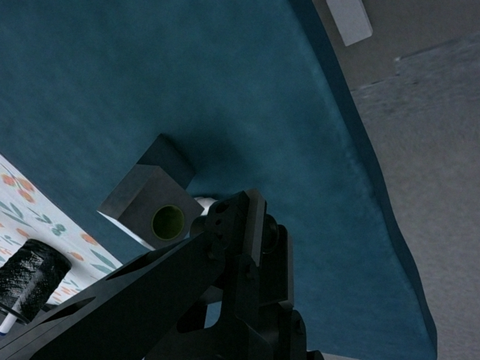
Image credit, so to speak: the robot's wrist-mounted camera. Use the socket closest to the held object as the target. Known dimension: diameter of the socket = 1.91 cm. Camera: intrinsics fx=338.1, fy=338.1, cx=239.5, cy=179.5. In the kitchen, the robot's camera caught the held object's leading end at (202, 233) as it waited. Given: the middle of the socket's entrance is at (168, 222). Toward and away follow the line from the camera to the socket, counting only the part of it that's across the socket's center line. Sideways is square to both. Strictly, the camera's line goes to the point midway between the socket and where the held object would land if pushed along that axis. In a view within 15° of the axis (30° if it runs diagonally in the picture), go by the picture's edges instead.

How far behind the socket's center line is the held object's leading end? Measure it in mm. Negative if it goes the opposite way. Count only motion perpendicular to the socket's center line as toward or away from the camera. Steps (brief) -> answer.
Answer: Leading end at (202, 233), socket at (168, 222)
Gap along the axis ≈ 39.4 mm
Pushed straight in, it lands at (166, 220)
Its miss has a component of 2.9 px toward the viewer
Scale that way ≈ 1.55 px/mm
Offset = 2.9 / 1.55 = 1.9 mm
So: -1.9
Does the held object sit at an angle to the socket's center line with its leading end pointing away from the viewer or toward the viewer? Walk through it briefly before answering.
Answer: Leading end at (202, 233)
30 mm back along its center line: (250, 233)
If it were straight, that would be at (241, 247)
The difference has a component of 5.3 px away from the viewer
At about 1.79 px/mm, that's 5.3 / 1.79 = 3.0 mm
Its tail end leans asin(3.0 / 30) = 6° that way, so its leading end points toward the viewer
So: Toward
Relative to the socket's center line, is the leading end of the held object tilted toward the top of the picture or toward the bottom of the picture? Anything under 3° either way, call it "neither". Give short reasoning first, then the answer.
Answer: Leading end at (202, 233)
30 mm back along its center line: (250, 233)
If it were straight, that would be at (241, 247)
The difference has a component of 16.6 px toward the top of the picture
At about 2.42 px/mm, that's 16.6 / 2.42 = 6.9 mm
Its tail end leans asin(6.9 / 30) = 13° that way, so its leading end points toward the bottom of the picture
So: Down
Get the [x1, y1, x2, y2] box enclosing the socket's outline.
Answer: [152, 206, 183, 239]
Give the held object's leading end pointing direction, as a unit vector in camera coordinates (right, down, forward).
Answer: [-0.75, 0.11, 0.66]
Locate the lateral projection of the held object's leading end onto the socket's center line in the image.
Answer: (205, 236)
